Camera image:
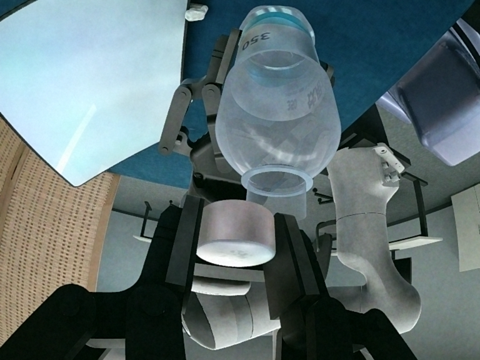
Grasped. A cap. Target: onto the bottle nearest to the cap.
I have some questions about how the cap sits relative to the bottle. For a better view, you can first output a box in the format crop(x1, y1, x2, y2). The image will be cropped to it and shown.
crop(120, 60, 390, 330)
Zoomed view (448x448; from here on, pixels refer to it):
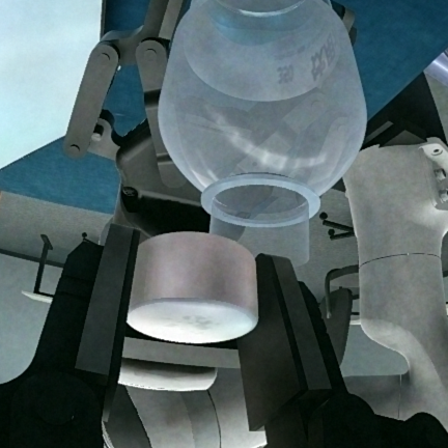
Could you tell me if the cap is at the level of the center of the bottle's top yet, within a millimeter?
No
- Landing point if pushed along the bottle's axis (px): (200, 201)
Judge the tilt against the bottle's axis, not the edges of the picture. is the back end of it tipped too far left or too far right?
right
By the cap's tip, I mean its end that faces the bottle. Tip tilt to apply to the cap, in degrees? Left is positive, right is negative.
-5°
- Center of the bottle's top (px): (260, 207)
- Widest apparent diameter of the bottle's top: 119 px
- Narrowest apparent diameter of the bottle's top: 49 px
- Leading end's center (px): (192, 266)
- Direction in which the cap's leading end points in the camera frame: [0.04, -0.77, 0.64]
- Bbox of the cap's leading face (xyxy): [131, 231, 255, 292]
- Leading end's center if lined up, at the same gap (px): (257, 272)
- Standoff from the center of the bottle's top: 17.2 mm
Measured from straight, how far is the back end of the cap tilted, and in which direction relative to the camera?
16°, toward the camera
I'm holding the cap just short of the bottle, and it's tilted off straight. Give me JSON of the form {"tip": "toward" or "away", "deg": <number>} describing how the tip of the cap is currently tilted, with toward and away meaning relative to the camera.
{"tip": "away", "deg": 16}
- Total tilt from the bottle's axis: 16°
